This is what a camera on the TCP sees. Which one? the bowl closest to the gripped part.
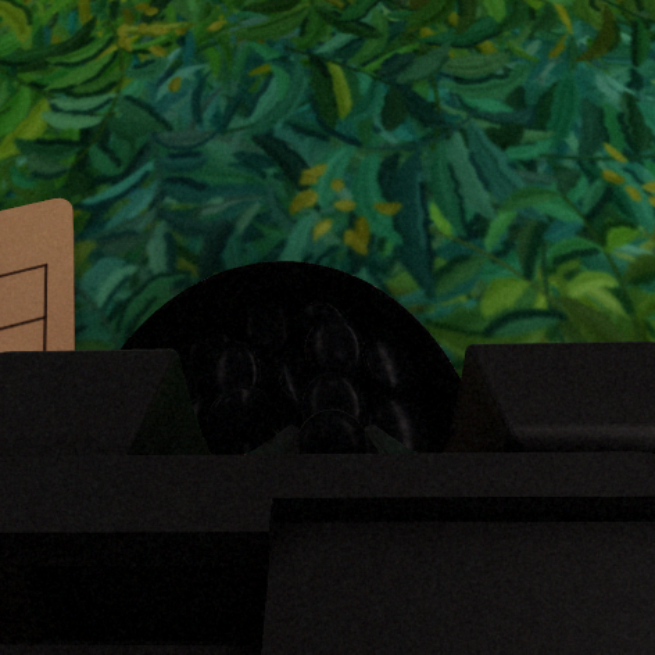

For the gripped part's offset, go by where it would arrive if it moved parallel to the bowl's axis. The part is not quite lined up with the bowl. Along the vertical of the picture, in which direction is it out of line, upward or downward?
Upward

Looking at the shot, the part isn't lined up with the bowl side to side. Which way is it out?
Right
